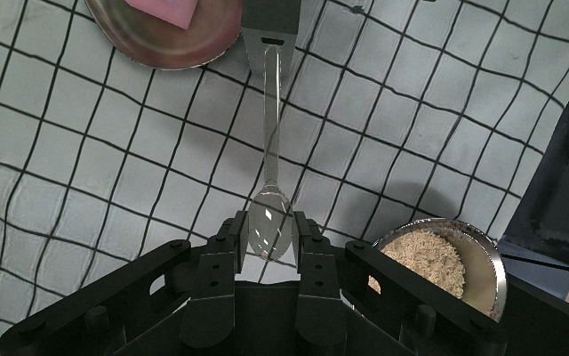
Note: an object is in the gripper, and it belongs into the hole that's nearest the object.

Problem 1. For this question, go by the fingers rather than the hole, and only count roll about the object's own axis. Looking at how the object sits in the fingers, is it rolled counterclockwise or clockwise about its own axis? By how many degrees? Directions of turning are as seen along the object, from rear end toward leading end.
clockwise, 1 degree
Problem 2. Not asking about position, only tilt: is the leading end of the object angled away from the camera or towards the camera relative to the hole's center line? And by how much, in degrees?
towards, 1 degree
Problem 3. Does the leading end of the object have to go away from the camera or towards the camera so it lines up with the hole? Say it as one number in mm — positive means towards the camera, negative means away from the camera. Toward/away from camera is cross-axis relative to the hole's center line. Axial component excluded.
-3.1
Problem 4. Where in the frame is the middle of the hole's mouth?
(272, 41)
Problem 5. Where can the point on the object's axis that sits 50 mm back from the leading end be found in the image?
(271, 129)
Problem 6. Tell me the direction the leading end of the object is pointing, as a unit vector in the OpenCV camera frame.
[0.02, -0.99, -0.11]
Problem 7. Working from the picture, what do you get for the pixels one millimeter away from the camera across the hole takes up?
0.8
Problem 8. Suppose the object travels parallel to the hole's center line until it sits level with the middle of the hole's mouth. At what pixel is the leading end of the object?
(273, 39)
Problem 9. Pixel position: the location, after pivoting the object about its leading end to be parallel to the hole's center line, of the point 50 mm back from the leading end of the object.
(264, 129)
